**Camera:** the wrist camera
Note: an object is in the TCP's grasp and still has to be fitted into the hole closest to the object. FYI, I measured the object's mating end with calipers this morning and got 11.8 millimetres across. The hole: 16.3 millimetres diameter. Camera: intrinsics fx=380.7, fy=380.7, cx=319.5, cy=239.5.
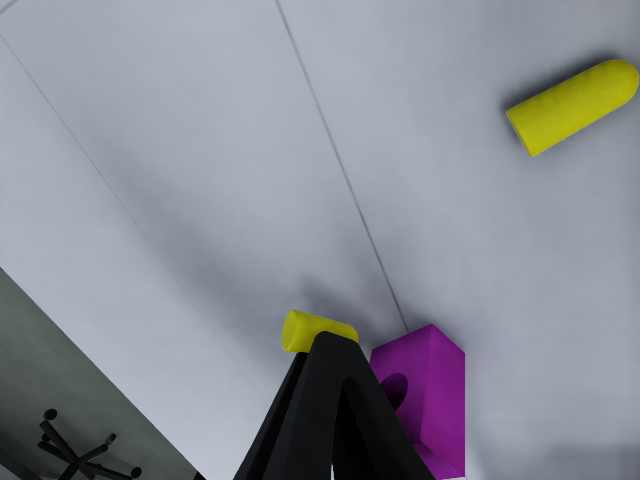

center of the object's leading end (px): (356, 342)
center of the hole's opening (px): (389, 393)
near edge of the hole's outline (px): (401, 404)
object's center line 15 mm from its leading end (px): (316, 334)
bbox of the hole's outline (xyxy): [372, 372, 407, 416]
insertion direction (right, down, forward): [0.73, 0.65, 0.22]
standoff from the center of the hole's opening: 21.2 mm
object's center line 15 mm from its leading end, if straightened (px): (324, 315)
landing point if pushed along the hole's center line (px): (399, 378)

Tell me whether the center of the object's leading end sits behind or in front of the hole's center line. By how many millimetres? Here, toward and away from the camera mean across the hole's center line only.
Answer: behind, 1.0 mm

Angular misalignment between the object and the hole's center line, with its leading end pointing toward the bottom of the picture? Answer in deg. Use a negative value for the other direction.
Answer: -26

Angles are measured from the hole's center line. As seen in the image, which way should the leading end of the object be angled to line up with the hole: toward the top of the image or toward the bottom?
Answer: bottom

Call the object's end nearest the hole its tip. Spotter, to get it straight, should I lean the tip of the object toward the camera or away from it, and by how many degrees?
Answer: Toward the camera, 6°

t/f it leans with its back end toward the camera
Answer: true
